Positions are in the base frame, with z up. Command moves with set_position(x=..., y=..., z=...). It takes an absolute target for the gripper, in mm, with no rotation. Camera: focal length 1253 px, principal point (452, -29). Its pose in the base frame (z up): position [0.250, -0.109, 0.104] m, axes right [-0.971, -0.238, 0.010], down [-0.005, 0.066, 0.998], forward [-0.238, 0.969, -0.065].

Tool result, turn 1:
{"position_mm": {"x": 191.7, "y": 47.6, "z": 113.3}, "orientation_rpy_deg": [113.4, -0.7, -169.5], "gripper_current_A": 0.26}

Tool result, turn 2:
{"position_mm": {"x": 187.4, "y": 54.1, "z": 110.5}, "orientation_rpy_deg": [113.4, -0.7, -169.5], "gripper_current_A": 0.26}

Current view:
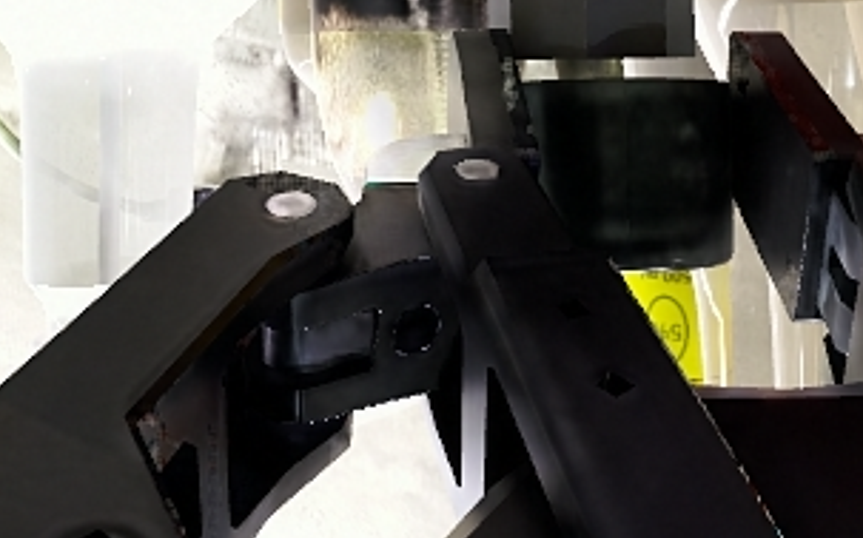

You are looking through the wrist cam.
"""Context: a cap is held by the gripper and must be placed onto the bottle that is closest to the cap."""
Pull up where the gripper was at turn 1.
{"x": 191.7, "y": 47.6, "z": 113.3}

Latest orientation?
[113.4, -0.7, -169.5]
